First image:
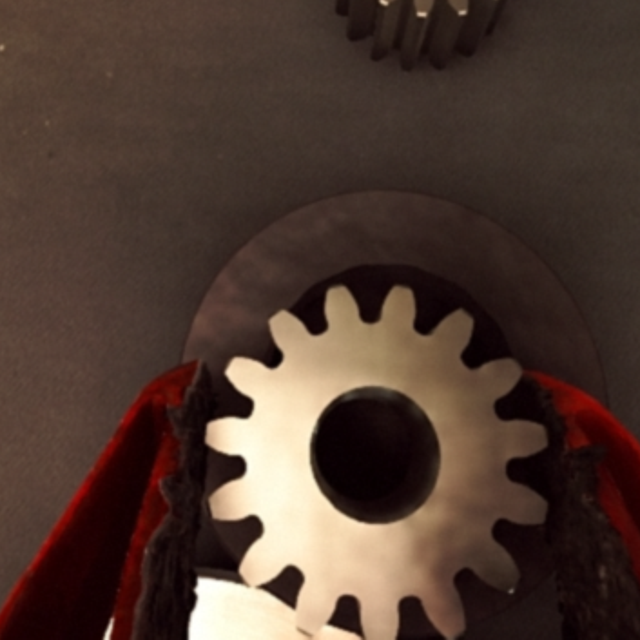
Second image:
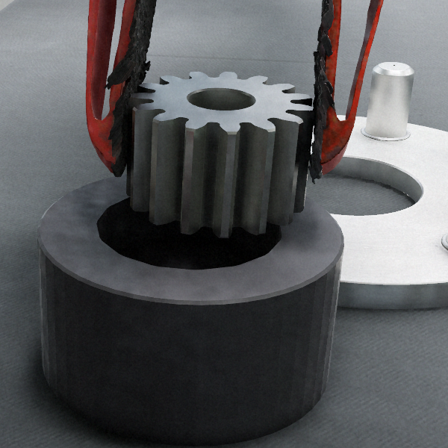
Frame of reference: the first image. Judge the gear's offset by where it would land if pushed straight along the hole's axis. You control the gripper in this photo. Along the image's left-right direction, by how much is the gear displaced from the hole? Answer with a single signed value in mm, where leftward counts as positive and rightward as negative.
+5.0 mm

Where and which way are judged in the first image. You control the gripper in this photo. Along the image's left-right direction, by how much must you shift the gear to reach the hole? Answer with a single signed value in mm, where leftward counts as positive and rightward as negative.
-5.0 mm

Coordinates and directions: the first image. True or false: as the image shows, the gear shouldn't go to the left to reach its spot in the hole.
True

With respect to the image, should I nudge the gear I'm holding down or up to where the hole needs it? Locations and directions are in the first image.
up
